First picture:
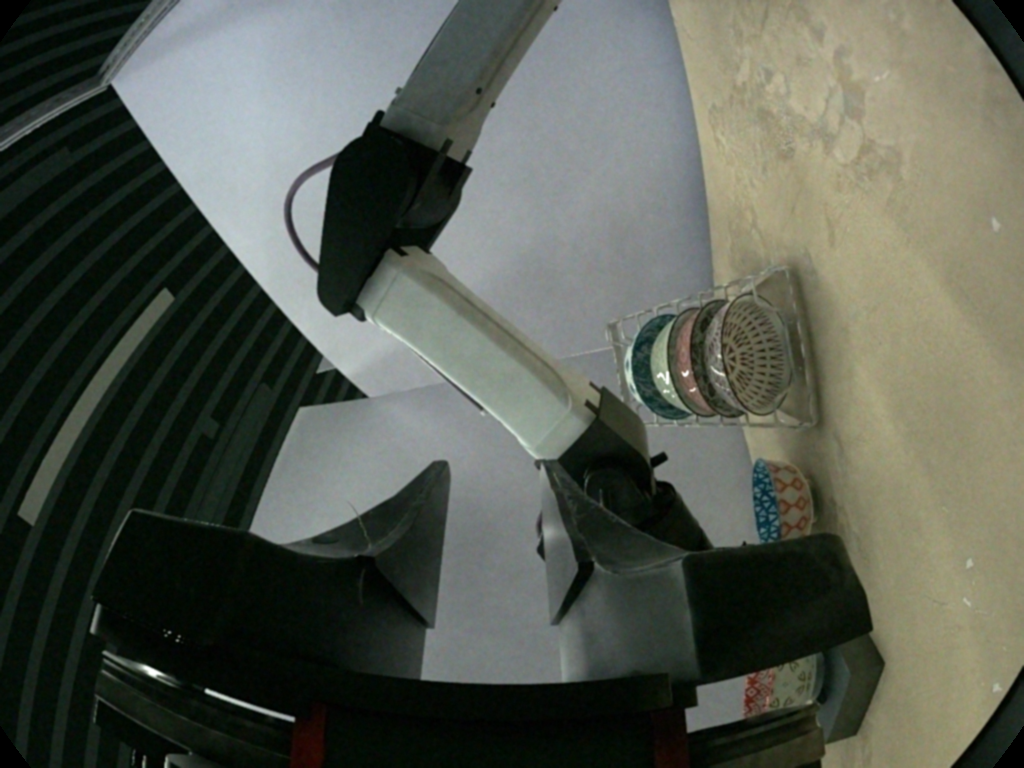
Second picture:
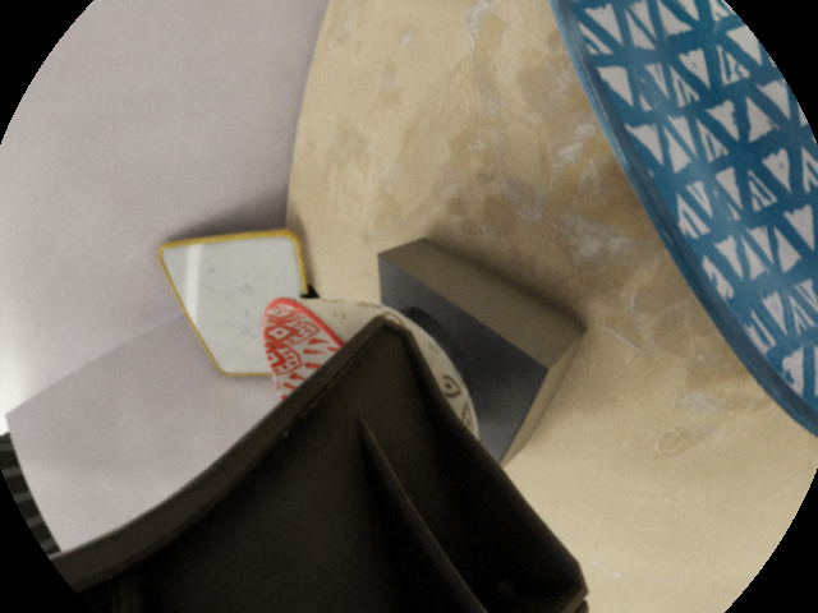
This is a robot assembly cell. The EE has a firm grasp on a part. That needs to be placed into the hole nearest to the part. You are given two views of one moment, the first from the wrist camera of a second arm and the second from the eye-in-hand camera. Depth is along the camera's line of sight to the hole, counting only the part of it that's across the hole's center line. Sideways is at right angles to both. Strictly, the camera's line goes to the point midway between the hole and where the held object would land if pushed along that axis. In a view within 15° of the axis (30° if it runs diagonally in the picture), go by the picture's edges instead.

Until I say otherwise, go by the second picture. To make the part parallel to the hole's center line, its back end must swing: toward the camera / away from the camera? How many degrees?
11° away
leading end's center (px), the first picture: (816, 674)
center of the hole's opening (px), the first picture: (819, 675)
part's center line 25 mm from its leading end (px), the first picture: (791, 676)
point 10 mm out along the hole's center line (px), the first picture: (809, 677)
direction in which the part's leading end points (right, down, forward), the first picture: [0.91, -0.01, -0.41]
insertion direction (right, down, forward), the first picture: [0.94, -0.18, -0.30]
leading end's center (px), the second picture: (426, 373)
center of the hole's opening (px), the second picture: (427, 360)
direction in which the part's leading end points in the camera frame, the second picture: [0.69, -0.33, 0.64]
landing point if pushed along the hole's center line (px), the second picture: (433, 369)
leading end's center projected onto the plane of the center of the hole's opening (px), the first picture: (820, 673)
